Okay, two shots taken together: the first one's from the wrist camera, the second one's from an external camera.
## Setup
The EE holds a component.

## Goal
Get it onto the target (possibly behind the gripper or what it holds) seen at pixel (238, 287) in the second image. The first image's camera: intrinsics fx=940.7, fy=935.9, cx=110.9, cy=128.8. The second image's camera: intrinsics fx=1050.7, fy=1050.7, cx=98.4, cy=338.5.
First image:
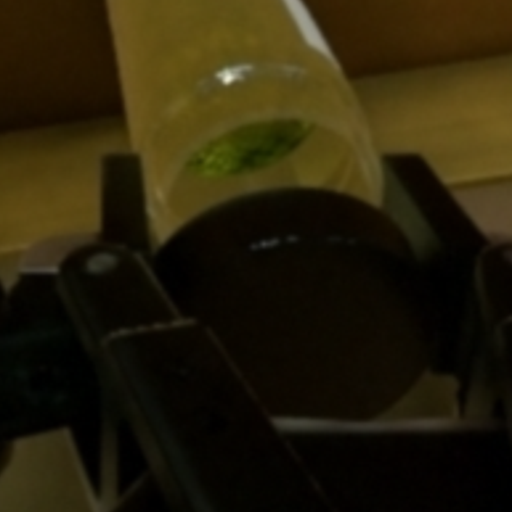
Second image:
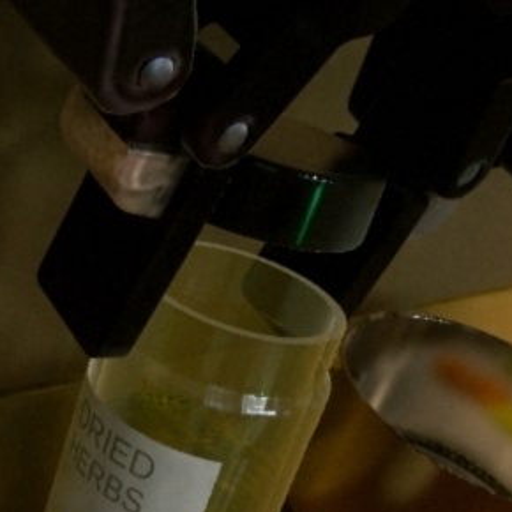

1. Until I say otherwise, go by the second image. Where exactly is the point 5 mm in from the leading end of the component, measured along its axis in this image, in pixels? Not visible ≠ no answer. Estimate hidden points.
[248, 169]

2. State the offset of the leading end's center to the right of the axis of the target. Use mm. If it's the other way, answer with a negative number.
-5.1

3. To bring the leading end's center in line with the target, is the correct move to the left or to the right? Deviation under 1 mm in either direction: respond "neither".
right

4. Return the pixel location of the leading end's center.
[238, 196]

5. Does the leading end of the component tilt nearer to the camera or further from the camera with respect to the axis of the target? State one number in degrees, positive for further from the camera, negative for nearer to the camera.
-2

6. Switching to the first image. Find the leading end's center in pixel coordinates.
[277, 296]

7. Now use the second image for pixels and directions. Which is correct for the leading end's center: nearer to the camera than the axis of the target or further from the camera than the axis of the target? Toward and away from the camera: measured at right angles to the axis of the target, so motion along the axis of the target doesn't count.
further

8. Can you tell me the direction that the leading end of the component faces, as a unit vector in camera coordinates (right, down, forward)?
[-0.28, 0.87, 0.41]

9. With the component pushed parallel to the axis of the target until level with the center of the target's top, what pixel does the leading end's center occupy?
[214, 267]

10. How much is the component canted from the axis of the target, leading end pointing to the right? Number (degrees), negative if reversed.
-1

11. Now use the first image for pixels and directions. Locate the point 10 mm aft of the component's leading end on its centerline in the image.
[290, 342]

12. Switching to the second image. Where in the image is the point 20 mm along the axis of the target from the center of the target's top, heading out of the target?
[277, 179]

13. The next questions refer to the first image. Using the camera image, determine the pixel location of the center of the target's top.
[268, 205]

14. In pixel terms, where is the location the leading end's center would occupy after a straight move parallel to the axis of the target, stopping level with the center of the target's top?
[259, 241]

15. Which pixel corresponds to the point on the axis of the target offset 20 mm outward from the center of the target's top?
[297, 288]
